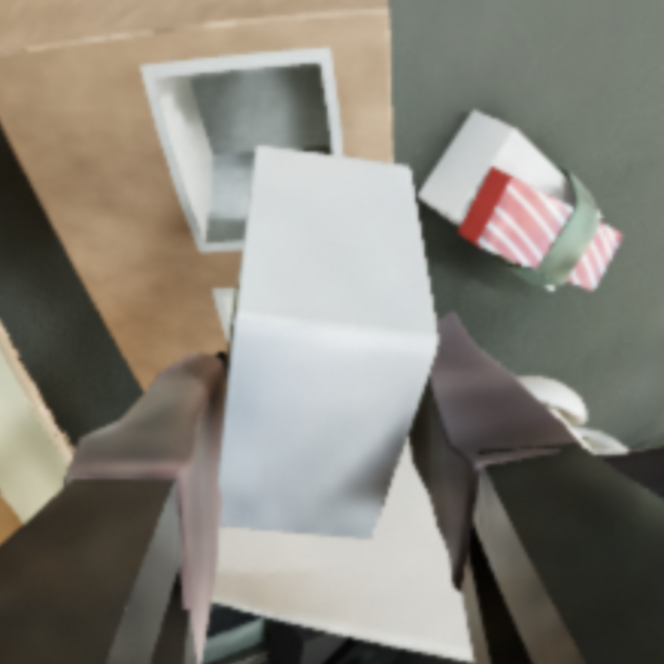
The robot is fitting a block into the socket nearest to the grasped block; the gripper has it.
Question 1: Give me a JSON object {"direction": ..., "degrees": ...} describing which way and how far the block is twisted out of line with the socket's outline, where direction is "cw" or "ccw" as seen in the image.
{"direction": "cw", "degrees": 13.8}

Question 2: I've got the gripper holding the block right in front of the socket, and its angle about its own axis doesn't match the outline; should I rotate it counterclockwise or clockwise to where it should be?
Rotate it 13.8° counterclockwise.

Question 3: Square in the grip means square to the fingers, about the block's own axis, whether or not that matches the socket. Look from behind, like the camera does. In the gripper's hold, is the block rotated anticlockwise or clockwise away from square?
It's rotated clockwise by 10.3 degrees.

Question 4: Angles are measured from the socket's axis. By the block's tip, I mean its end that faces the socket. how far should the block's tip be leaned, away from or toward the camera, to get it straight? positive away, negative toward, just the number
-16.8°

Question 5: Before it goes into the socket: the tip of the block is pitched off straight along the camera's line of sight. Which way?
Away from the lens

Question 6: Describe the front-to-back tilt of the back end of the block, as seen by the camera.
Leaning toward the camera

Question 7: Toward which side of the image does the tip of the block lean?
Right

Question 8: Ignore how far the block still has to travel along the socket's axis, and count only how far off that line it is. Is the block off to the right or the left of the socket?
It's off to the right.

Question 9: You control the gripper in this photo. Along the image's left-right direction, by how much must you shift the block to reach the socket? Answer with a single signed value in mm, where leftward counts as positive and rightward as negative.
+9.1 mm
